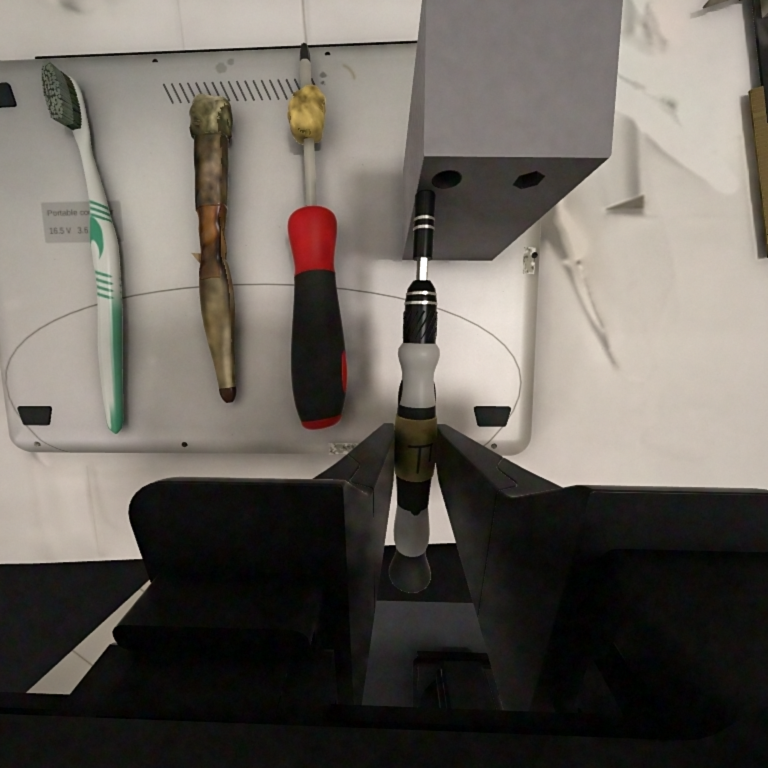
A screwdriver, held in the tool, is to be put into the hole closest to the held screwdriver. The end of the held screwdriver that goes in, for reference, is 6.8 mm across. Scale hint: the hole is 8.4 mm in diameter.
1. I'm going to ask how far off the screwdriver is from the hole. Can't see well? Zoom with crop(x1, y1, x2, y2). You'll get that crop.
crop(370, 170, 510, 310)
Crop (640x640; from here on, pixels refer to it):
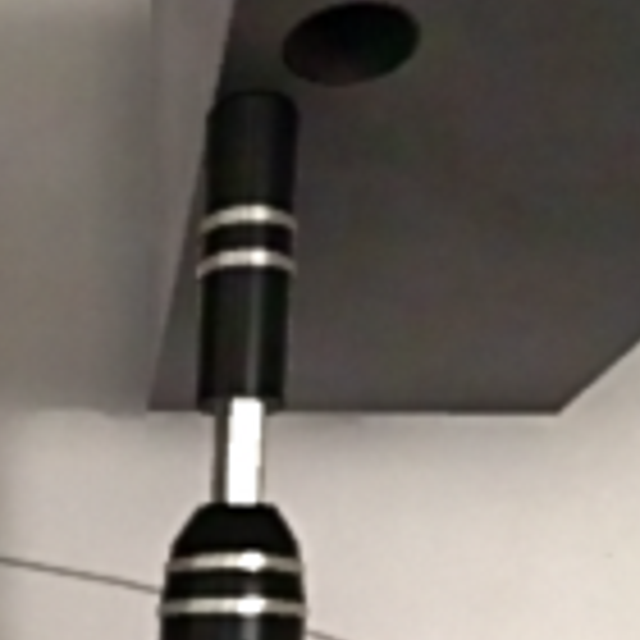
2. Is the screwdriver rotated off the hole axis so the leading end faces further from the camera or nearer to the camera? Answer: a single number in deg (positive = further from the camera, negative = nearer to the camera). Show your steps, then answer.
Leading end at [252, 110]
30 mm back along its center line: [234, 558]
If it were straight, that would be at [245, 552]
The difference has a component of 7.3 px further from the camera
At about 3.16 px/mm, that's 7.3 / 3.16 = 2.3 mm
Its back end leans asin(2.3 / 30) = 4° that way, so its leading end points nearer to the camera
Final answer: -4
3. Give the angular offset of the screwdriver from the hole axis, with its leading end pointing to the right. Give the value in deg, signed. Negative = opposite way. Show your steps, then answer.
Leading end at [252, 110]
30 mm back along its center line: [234, 558]
If it were straight, that would be at [245, 552]
The difference has a component of 12.0 px to the left
At about 13.86 px/mm, that's 12.0 / 13.86 = 0.9 mm
Its back end leans asin(0.9 / 30) = 2° that way, so its leading end points to the right
Final answer: 2
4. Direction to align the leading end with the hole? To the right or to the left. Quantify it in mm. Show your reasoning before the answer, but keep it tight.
Leading end at [252, 110], hole at [350, 45]
Gap along the axis ≈ 1.6 mm
Pushed straight in, it lands at [253, 86]
Its miss has a component of 97.1 px to the left
Scale that way ≈ 15.07 px/mm
Offset = 97.1 / 15.07 = 6.4 mm
Final answer: Right, 6.4 mm
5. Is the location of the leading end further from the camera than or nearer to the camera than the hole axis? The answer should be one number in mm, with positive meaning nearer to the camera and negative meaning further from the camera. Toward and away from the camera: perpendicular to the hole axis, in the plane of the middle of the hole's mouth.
-3.6
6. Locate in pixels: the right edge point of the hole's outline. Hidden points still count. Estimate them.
[416, 38]
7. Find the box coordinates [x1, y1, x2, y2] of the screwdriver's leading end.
[205, 86, 300, 132]
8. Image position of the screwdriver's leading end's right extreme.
[301, 107]
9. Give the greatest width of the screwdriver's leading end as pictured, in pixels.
95 px
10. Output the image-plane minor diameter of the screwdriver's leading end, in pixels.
45 px
